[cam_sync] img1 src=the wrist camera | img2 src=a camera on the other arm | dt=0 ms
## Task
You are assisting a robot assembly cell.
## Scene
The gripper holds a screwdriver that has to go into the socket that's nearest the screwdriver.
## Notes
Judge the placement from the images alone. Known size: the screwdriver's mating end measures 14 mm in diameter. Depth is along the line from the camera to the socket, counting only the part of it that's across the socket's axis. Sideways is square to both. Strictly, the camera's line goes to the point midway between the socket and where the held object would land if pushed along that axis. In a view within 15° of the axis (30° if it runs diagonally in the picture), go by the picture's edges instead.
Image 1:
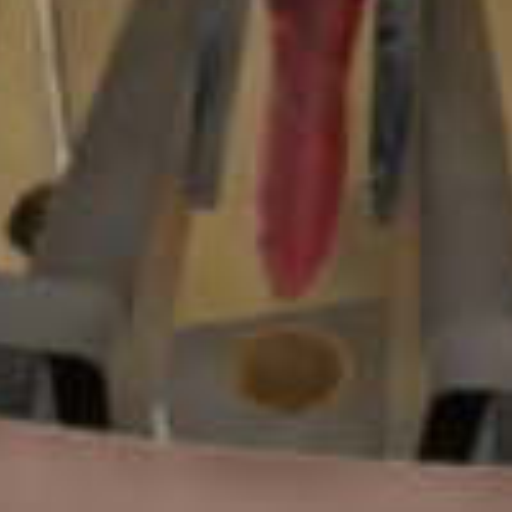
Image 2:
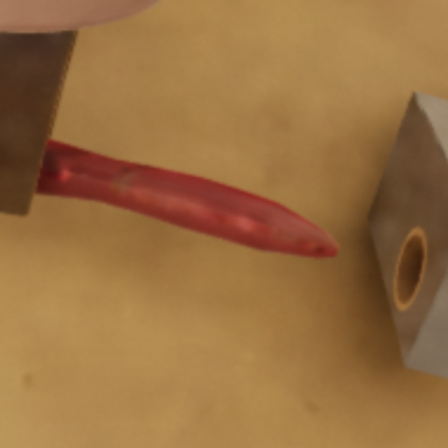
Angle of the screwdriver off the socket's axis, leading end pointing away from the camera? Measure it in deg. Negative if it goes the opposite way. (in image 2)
4

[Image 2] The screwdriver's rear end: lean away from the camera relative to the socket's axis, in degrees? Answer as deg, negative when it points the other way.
-4

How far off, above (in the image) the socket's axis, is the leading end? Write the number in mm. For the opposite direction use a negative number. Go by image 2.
0.1

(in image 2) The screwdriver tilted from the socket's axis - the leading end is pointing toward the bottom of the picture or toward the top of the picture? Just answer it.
Down

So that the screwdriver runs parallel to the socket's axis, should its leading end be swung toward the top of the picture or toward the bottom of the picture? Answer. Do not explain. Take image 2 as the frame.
Up
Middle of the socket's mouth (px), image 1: (288, 368)
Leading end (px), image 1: (288, 295)
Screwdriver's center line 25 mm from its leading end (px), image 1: (296, 200)
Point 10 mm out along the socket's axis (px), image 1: (287, 330)
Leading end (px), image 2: (335, 250)
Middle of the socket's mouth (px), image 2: (409, 269)
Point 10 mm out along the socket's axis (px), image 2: (369, 259)
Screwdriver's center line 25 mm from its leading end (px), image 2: (235, 215)
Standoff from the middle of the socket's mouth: 18.3 mm
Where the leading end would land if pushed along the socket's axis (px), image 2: (409, 268)
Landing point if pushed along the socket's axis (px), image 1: (289, 368)

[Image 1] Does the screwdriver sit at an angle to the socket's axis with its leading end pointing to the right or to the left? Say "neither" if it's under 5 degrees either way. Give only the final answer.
neither

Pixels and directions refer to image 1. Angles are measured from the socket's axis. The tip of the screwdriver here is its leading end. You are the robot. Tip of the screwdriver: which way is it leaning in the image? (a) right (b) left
b
